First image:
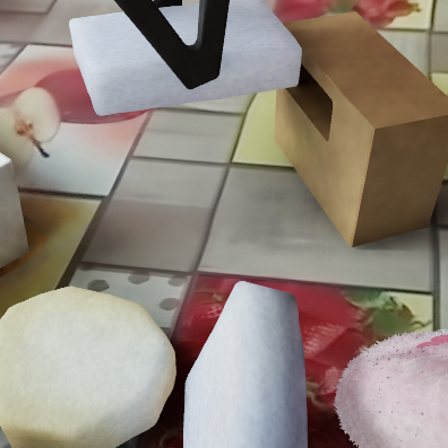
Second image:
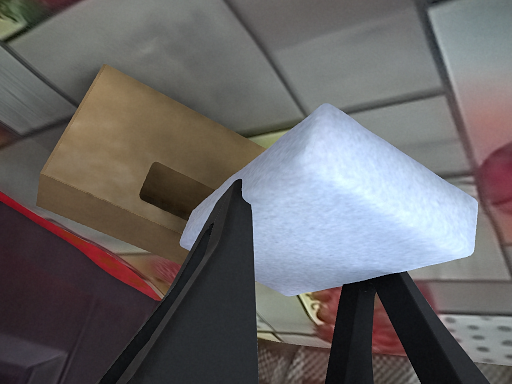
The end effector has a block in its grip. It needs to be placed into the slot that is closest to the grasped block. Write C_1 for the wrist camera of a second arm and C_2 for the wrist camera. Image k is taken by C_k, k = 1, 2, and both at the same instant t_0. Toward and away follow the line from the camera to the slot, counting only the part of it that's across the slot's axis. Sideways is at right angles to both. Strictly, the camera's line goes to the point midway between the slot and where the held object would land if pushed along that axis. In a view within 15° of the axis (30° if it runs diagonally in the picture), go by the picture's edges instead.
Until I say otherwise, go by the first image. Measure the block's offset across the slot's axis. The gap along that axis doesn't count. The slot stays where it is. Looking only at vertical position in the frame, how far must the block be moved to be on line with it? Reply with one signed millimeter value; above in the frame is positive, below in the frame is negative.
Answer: -22 mm

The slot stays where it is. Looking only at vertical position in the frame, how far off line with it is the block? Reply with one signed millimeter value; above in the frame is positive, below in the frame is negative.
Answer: +22 mm

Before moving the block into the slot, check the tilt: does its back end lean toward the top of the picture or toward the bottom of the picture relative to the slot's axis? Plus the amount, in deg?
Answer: 1.2 degrees up

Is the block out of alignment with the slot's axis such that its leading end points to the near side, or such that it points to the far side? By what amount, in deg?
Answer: 0.3 degrees to the far side

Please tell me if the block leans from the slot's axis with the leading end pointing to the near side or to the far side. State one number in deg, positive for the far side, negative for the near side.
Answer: 0.3

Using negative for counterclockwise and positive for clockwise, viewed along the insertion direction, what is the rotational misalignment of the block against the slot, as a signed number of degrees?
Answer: +2.1°
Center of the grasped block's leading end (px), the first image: (280,39)
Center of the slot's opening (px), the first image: (307,93)
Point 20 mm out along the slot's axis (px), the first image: (265,101)
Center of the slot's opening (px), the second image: (204,206)
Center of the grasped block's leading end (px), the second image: (241,254)
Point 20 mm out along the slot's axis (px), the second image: (223,190)
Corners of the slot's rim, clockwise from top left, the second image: (153,160), (264,212), (253,250), (136,198)
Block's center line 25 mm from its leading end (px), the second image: (271,241)
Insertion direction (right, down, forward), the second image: [-0.45, 0.33, 0.83]
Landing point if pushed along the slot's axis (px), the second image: (234,258)
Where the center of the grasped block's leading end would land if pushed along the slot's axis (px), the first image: (293,37)

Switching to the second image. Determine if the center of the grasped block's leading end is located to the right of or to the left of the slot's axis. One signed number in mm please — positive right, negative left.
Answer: 14

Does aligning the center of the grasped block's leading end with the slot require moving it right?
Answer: No
